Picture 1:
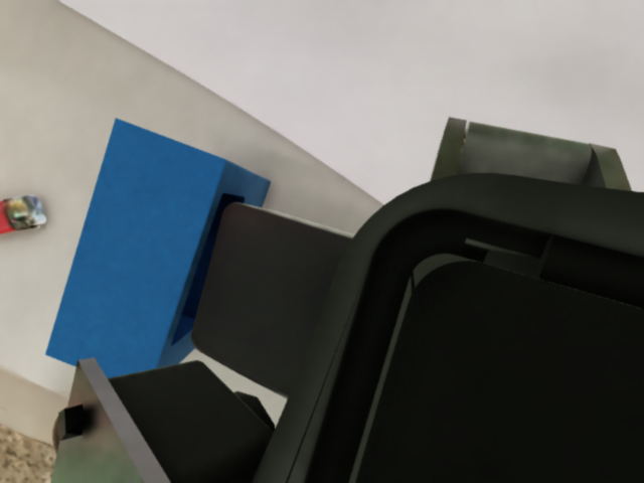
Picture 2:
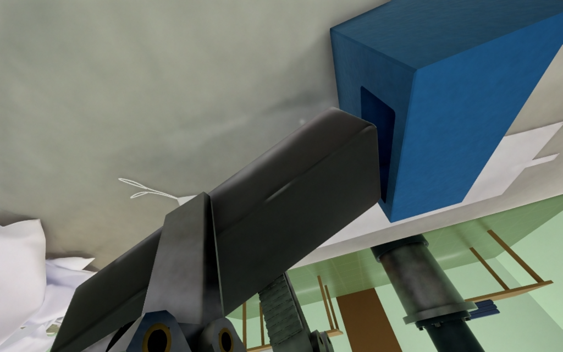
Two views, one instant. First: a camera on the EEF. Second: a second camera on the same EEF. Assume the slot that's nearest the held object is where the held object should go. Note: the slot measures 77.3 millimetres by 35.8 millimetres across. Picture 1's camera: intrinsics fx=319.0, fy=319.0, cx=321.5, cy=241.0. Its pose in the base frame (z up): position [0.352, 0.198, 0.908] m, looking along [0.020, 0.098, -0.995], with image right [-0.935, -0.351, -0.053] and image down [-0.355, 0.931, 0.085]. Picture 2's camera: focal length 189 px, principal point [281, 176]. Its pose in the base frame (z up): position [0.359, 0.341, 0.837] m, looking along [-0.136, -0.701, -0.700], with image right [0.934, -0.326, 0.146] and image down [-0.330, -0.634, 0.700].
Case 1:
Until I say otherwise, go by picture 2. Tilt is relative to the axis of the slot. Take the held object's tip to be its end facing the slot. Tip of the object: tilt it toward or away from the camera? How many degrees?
Toward, 10°
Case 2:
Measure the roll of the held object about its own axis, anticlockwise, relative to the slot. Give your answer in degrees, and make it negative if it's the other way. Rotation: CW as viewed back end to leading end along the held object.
0
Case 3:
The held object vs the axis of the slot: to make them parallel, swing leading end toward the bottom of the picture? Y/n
Yes
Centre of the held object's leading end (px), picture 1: [226, 271]
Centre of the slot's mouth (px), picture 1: [211, 265]
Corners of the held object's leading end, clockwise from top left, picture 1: [222, 204], [259, 211], [229, 325], [187, 340]
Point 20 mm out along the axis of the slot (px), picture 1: [247, 279]
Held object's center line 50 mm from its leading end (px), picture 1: [312, 306]
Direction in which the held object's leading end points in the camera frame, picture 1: [-0.89, -0.29, 0.34]
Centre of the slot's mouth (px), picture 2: [374, 151]
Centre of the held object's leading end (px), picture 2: [361, 155]
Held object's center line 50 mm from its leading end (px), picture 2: [299, 200]
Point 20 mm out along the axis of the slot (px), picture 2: [344, 161]
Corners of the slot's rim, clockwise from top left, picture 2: [360, 82], [395, 111], [385, 204], [363, 171]
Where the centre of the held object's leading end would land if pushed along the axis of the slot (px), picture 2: [374, 151]
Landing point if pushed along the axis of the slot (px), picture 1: [211, 265]
